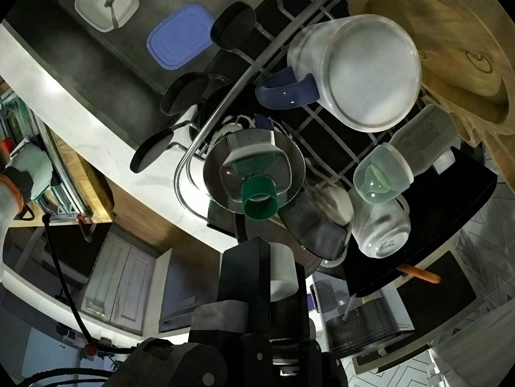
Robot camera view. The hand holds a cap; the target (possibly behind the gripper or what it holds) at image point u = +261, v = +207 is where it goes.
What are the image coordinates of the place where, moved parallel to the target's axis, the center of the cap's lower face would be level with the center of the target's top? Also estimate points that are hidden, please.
(261, 214)

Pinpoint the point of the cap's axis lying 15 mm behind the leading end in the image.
(270, 286)

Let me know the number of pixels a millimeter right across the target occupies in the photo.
1.8

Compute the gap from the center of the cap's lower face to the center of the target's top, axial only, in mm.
28.8 mm

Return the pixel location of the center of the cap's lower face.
(268, 257)

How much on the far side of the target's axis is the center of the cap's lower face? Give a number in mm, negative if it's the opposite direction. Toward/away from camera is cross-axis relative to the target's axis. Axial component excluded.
5.1

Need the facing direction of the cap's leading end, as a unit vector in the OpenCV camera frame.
[-0.04, -0.63, 0.78]

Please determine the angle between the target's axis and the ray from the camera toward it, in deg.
43 deg

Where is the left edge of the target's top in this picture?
(242, 210)

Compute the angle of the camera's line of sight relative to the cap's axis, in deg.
56 deg
